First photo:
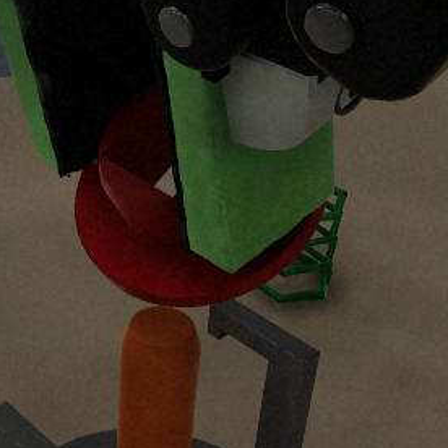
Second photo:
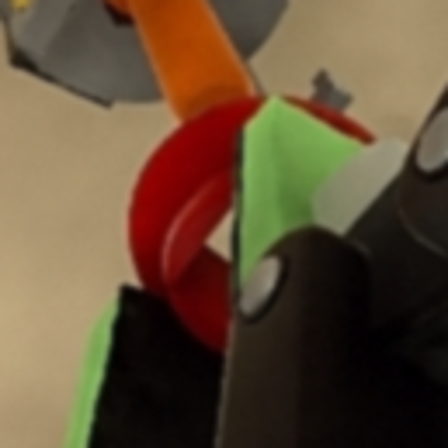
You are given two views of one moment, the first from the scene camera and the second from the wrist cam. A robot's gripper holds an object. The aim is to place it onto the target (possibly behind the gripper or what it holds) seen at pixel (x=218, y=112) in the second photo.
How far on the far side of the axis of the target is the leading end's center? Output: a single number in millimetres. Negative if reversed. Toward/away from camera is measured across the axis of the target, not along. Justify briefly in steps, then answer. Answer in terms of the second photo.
The second photo: leading end at (276, 234), target at (218, 112)
The first photo: leading end at (199, 193), target at (161, 325)
Let g be the gap along the axis, d the offset away from the second photo's camera, and s the offset to the right in the second photo
s ≈ -0.1 mm
In the second photo it looks 18.8 mm out along the axis: 0.56 g + 0.83 d = 18.8
In the first photo it looks 21.2 mm out along the axis: 0.77 g + 0.16 d + 0.62 s = 21.2
Solving: g = 26.6 mm, d = 4.7 mm
Answer: +4.7
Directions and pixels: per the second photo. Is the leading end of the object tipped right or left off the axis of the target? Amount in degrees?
right, 19°
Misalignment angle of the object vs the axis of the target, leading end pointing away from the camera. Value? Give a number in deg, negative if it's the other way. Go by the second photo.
+28
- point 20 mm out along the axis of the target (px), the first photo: (168, 229)
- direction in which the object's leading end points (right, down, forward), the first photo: [0.42, 0.51, 0.75]
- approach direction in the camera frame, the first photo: [0.01, 0.85, 0.53]
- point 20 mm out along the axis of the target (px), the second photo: (252, 184)
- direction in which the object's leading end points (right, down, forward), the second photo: [0.15, -0.30, 0.94]
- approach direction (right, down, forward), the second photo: [-0.33, -0.57, 0.76]
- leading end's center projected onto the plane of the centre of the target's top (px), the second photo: (228, 133)
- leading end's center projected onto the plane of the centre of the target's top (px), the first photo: (187, 323)
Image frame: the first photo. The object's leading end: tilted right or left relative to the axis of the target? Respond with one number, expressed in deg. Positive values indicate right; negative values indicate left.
+20
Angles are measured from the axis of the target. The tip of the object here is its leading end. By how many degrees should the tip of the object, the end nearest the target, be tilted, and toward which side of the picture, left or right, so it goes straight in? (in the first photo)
20° to the left
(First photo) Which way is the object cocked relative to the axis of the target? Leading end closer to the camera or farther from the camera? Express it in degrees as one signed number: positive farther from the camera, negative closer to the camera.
+27
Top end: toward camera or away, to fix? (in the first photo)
away
